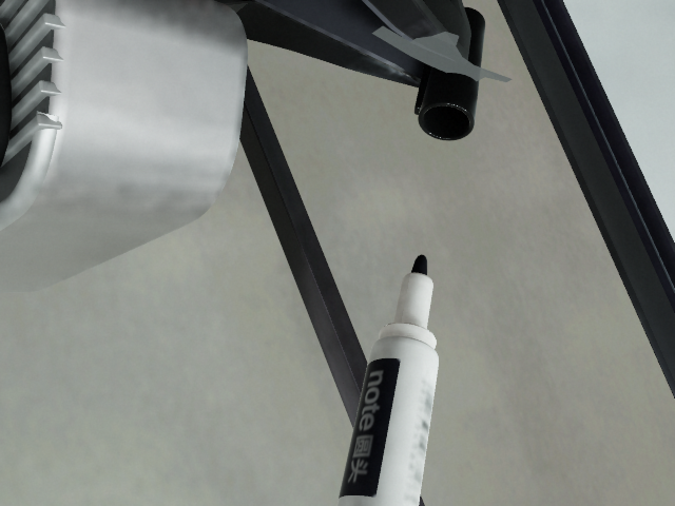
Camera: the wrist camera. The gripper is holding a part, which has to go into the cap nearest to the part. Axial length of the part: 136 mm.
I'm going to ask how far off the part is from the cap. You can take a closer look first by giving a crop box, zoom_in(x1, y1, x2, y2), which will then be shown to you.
zoom_in(250, 40, 590, 380)
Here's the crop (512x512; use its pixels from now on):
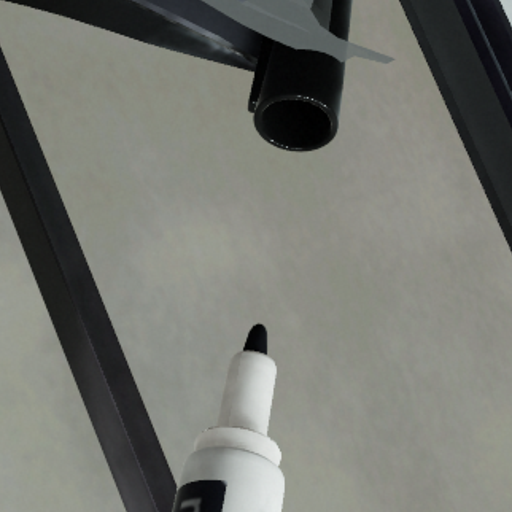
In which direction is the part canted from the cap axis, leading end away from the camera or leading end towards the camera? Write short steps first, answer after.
If it were straight, the part would be seen about 61° from end-on
It's seen about 54° from end-on
Its back end leans 61 - 54 = 7° towards the camera, so its leading end points away from the camera
Answer: away
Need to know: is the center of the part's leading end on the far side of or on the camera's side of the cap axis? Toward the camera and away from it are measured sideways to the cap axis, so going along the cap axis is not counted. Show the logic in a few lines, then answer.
Leading end at (259, 325), cap at (295, 125)
Gap along the axis ≈ 34.5 mm
Pushed straight in, it lands at (291, 156)
Its miss has a component of 31.9 px away from the camera
Scale that way ≈ 3.81 px/mm
Offset = 31.9 / 3.81 = 8.4 mm
Answer: far side
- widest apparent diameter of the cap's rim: 70 px
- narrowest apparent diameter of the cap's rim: 46 px
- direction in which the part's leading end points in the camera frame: [0.21, -0.80, 0.57]
